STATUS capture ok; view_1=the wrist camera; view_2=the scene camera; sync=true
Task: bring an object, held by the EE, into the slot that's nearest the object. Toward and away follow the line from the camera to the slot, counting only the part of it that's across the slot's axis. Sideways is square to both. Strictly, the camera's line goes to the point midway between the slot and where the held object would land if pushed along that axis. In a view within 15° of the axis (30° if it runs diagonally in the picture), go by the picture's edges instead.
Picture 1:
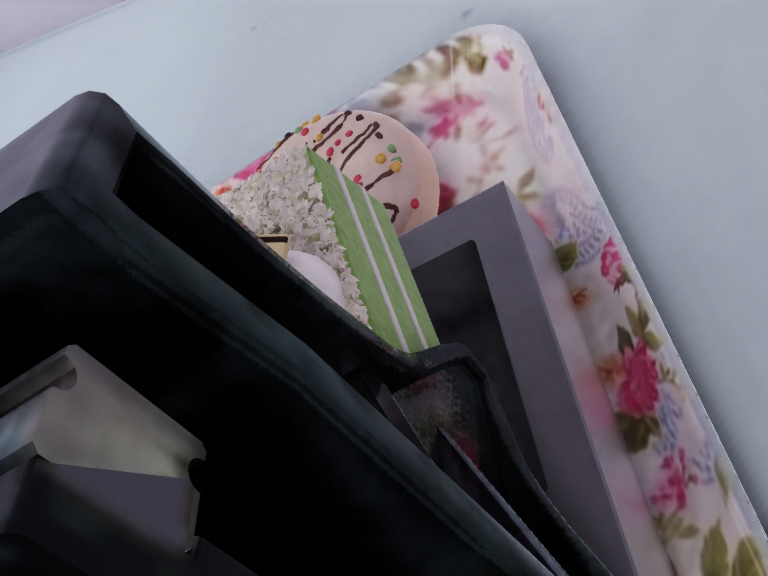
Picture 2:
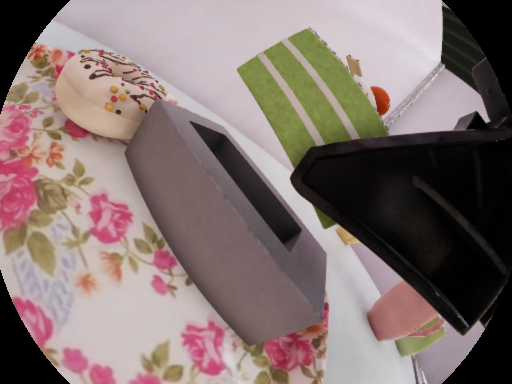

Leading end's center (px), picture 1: (376,357)
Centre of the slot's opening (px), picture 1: (445,378)
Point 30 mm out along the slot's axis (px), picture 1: (373,320)
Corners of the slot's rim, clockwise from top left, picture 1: (366,292), (474,237), (548,490), (411,543)
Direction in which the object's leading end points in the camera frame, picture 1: [0.46, 0.27, 0.84]
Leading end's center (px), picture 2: (285,145)
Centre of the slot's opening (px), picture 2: (249,178)
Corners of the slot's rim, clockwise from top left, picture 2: (188,120), (225,134), (302,230), (290,253)
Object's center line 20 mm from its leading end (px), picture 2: (331,120)
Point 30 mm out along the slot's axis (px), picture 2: (301,129)
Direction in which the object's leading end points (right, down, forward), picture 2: [-0.83, 0.44, 0.34]
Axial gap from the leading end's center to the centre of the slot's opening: 21.1 mm
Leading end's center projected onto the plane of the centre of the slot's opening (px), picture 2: (246,181)
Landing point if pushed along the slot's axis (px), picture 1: (426,394)

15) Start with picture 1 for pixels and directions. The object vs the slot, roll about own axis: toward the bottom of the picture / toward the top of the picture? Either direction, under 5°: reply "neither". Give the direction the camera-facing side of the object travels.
neither

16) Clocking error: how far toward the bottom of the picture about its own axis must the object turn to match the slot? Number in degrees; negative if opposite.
3

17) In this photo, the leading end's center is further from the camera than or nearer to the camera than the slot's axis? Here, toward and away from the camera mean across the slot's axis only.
Further

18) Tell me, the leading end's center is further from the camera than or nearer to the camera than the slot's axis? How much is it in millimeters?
1.5 mm further

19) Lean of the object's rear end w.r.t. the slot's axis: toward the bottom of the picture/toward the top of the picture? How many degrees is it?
7° down

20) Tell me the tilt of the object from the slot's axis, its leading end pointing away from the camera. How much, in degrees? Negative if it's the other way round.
12

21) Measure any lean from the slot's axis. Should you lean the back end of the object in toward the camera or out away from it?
away
